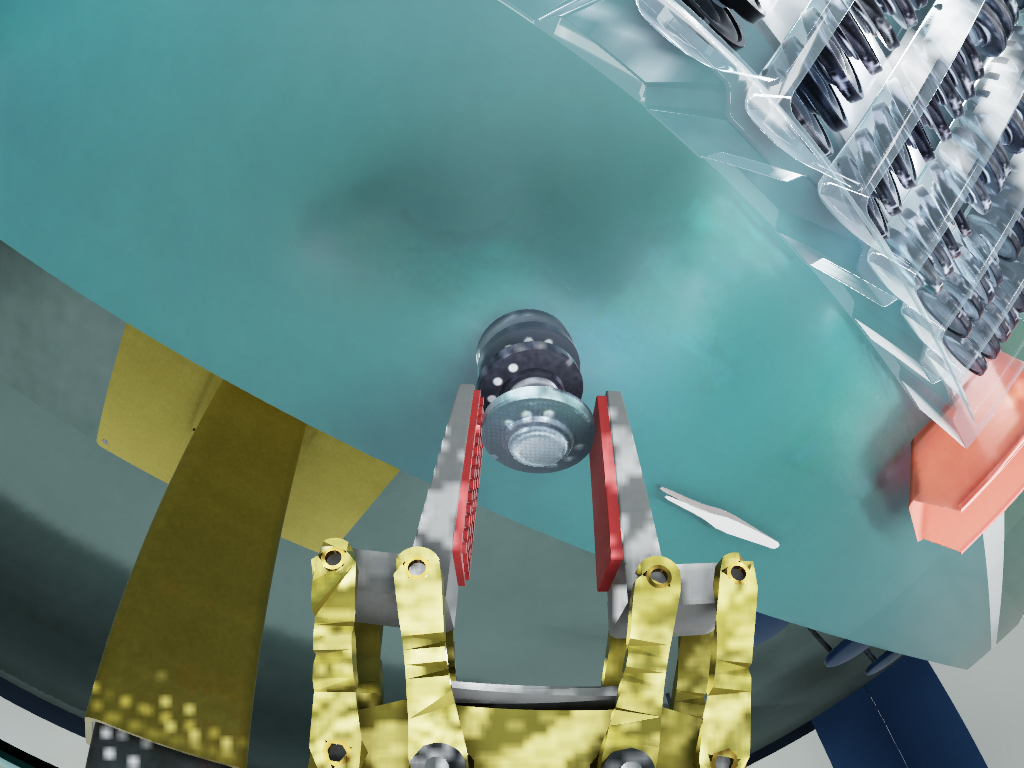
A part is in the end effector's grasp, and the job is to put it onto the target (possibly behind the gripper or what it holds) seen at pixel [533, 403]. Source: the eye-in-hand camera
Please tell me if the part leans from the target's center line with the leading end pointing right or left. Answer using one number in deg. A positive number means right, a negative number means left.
14.4

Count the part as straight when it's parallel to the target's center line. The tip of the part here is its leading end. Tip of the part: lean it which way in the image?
Left

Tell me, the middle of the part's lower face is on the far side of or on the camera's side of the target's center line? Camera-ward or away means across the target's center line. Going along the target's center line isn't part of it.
Far side

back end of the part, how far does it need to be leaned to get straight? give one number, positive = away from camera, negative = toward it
-5.5°

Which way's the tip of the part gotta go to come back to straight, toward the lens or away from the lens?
Away

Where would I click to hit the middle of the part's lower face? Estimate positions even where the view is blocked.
[538, 426]

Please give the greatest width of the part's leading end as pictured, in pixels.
113 px

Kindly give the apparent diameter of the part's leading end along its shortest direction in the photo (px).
77 px

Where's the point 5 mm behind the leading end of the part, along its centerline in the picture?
[537, 438]

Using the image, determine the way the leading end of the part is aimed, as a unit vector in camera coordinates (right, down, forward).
[0.06, -0.67, 0.74]

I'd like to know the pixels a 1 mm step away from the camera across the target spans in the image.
2.4

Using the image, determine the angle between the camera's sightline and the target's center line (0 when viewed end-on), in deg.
37.1 degrees

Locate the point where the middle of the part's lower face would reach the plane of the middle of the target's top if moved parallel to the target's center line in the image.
[534, 413]
